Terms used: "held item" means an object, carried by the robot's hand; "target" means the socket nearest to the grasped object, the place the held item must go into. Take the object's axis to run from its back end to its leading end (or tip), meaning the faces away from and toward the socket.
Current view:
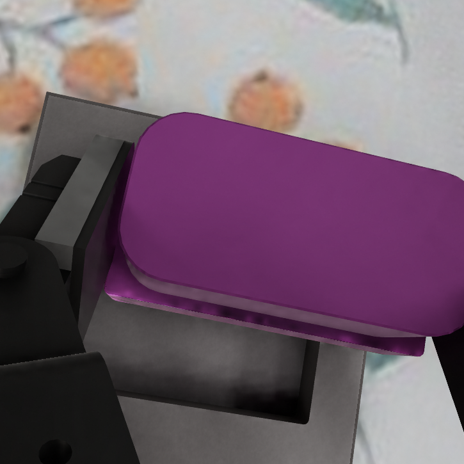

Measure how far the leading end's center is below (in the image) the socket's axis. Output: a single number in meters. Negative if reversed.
-0.0172
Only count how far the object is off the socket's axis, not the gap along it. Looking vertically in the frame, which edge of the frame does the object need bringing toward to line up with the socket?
The bottom edge
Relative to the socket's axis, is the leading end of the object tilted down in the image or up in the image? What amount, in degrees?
1° down
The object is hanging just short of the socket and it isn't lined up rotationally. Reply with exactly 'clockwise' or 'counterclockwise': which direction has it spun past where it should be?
clockwise
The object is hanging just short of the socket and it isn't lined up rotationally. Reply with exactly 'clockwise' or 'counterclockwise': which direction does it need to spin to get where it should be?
counterclockwise
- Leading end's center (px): [264, 258]
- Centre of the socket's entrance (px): [190, 333]
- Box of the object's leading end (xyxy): [109, 161, 406, 355]
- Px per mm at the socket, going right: 4.0
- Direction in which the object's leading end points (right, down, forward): [-0.14, 0.17, 0.98]
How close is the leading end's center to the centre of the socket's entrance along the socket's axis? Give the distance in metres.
Unclear when looking along the axis: roughly 0.0120 to 0.0280 m. A look from the side would settle it.
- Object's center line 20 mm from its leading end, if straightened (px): [285, 246]
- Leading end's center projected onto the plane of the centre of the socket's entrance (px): [251, 265]
